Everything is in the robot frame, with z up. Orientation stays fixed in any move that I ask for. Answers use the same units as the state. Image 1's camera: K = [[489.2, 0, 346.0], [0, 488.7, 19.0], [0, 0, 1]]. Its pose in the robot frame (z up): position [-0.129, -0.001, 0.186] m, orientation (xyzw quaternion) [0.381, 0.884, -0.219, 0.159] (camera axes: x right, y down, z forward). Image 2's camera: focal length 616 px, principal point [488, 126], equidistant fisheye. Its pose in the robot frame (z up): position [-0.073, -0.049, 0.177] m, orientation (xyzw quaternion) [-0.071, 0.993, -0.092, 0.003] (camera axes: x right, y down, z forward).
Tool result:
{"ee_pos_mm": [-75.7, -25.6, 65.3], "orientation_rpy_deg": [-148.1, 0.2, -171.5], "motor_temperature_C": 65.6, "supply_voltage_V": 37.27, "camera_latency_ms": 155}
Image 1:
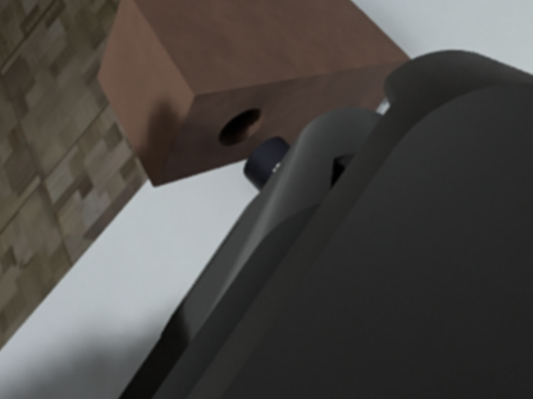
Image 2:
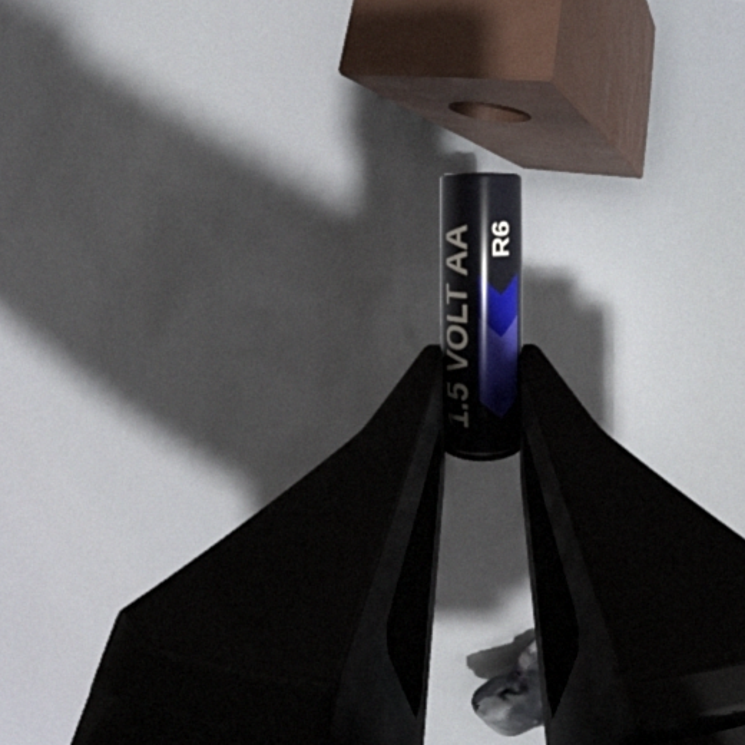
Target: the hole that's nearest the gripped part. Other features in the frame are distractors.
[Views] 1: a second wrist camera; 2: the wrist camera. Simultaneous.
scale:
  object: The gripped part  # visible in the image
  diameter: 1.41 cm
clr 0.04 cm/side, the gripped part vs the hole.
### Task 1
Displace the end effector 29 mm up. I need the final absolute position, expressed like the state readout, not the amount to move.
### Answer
[-75.7, -25.6, 94.3]

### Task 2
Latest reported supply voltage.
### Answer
37.27 V
